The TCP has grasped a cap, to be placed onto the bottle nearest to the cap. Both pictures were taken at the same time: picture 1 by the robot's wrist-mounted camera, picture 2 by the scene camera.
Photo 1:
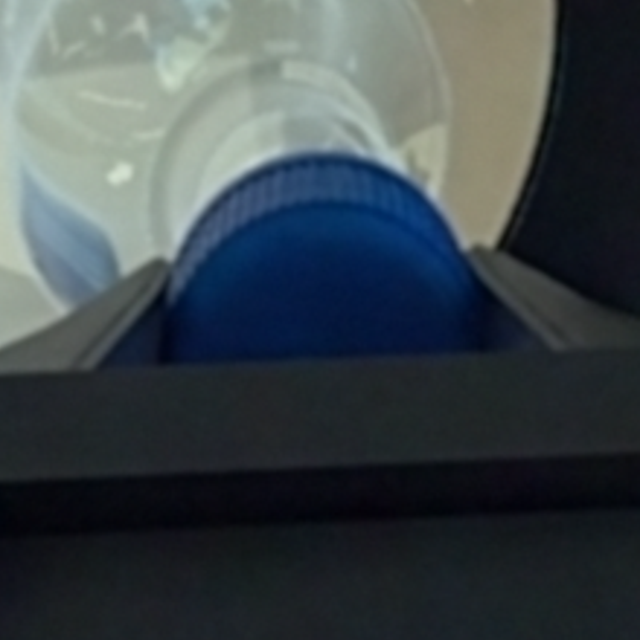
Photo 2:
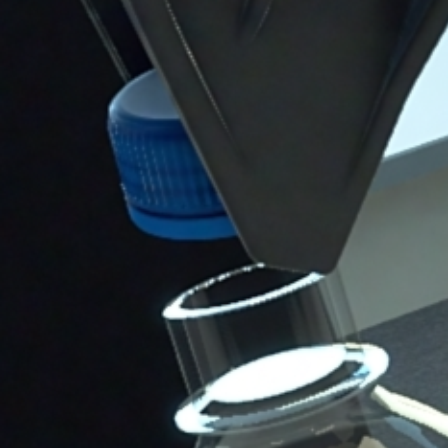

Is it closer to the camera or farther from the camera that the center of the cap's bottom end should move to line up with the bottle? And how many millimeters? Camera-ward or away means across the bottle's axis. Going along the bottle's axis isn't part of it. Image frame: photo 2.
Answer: 2.2 mm farther
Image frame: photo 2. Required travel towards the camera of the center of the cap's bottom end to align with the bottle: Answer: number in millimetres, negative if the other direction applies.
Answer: -2.2
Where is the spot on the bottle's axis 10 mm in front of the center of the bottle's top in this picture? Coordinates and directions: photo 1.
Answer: (333, 269)
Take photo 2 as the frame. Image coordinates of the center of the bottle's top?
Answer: (249, 283)
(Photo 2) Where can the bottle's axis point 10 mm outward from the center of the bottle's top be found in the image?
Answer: (230, 219)
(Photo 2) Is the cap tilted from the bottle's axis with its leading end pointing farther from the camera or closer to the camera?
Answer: farther
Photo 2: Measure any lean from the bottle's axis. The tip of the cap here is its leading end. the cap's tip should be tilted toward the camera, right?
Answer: yes
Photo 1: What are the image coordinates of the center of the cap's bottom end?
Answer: (319, 307)
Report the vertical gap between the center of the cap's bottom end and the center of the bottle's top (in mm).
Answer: 14.2
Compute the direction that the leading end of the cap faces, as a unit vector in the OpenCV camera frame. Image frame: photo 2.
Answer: [0.21, 0.86, 0.47]
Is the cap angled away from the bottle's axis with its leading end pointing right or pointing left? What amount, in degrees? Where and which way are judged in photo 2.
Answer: 3.2° left
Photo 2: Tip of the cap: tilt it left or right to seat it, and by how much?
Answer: Right by 3.2°
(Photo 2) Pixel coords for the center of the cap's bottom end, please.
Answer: (239, 189)
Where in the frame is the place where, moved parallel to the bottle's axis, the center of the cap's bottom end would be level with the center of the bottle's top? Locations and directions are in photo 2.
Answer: (266, 281)
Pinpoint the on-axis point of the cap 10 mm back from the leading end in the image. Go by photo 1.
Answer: (321, 351)
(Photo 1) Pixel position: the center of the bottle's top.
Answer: (309, 237)
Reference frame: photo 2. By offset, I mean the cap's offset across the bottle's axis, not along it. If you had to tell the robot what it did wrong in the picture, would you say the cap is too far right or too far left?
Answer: I'd say it's too far right.
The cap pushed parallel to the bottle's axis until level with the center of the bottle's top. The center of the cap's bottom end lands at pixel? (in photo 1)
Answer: (286, 258)
